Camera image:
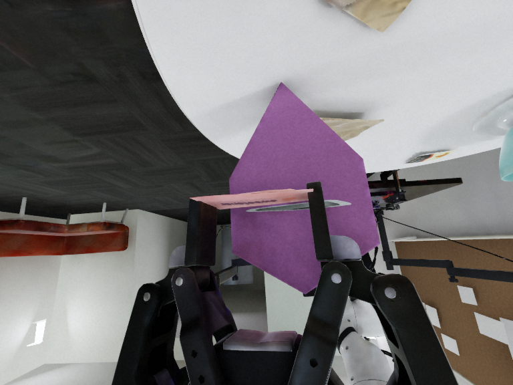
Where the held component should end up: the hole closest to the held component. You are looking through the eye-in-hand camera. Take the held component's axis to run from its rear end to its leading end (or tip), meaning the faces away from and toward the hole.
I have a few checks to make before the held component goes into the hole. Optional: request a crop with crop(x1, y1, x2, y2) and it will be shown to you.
crop(170, 110, 370, 310)
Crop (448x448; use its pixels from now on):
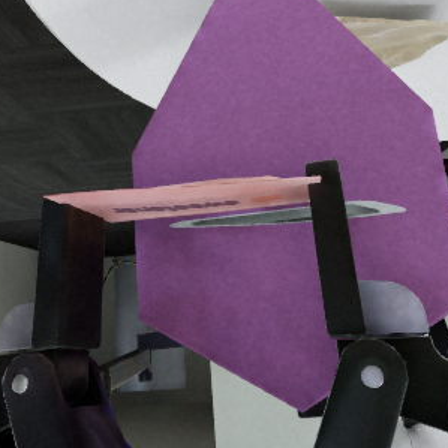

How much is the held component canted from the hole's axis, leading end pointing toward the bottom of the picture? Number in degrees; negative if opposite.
1

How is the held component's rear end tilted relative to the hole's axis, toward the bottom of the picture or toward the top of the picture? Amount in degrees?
up, 1 deg

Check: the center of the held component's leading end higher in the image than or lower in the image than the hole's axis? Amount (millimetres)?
lower, 2.7 mm

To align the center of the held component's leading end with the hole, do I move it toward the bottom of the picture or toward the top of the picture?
up
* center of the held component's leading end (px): [207, 212]
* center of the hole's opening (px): [280, 217]
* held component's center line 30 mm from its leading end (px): [177, 190]
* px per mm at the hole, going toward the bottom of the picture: 2.9
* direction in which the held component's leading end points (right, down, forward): [0.27, 0.23, 0.94]

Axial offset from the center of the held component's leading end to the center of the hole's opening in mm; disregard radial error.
Unclear from nearly end-on: about 23 to 41 mm. A side view would help.
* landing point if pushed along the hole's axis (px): [228, 227]
